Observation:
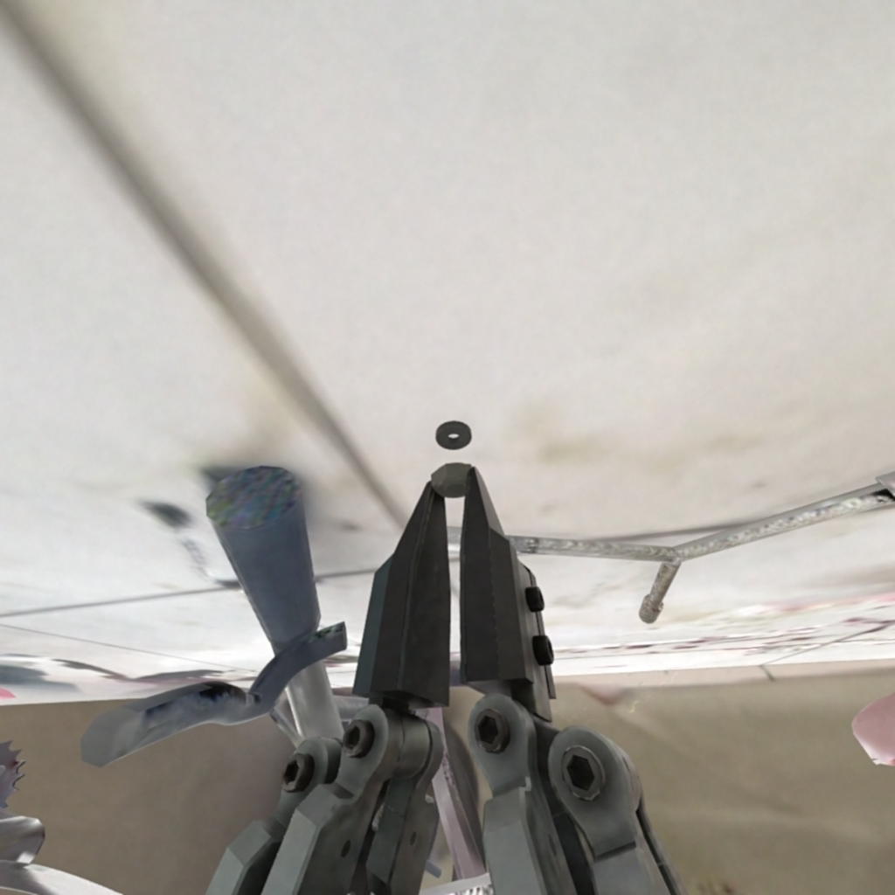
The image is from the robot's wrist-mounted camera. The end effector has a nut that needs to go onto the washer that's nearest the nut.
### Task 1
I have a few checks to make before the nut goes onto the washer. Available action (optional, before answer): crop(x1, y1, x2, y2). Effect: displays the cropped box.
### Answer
crop(400, 400, 500, 500)
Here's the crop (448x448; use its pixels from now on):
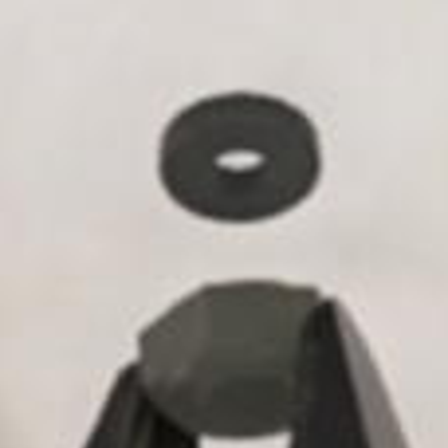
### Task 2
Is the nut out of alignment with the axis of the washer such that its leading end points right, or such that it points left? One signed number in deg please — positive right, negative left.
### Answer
-3
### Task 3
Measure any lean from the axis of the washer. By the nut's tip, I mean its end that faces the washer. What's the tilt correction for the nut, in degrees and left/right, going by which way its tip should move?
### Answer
3° right
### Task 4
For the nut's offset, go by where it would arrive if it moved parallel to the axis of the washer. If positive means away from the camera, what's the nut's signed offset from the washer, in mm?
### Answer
+3.0 mm
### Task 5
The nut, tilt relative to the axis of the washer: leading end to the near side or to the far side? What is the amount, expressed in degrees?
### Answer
near side, 6°
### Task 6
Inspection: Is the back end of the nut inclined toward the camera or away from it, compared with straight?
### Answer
The back end is inclined 6° away from the camera.
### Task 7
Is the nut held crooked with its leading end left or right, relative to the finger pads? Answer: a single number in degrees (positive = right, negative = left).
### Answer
0
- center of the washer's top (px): [240, 174]
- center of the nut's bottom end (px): [243, 324]
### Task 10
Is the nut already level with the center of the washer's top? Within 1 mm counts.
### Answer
no
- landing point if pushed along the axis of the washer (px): [238, 199]
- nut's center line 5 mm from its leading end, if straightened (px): [245, 379]
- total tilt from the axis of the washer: 7°
